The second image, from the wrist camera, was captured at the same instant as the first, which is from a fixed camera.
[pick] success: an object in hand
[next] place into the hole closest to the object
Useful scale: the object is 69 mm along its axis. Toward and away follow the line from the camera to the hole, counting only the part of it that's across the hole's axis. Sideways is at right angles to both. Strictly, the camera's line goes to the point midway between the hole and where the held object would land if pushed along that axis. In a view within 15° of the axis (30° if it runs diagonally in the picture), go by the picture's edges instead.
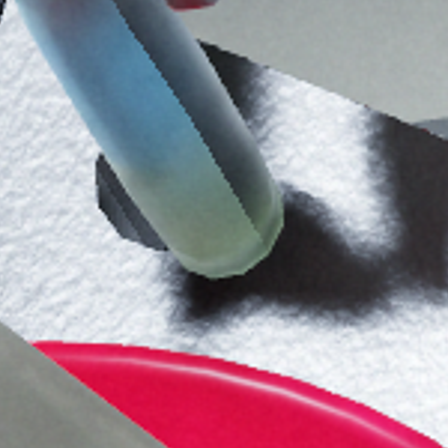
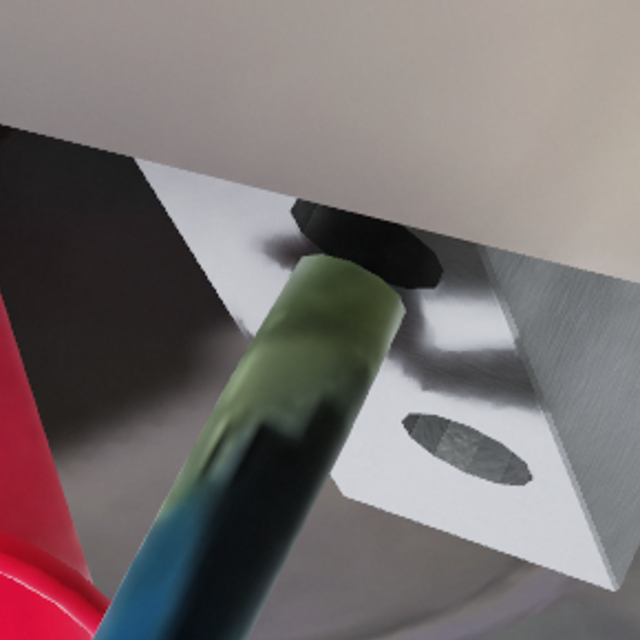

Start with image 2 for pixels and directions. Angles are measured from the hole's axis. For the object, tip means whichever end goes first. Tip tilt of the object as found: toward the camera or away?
As found, the tip is tilted 4° away from the camera.
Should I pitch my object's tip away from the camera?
No.
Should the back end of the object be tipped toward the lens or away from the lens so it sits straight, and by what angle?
Away from the lens, 4°
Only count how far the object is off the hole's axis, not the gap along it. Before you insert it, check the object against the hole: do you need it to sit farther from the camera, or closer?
Closer
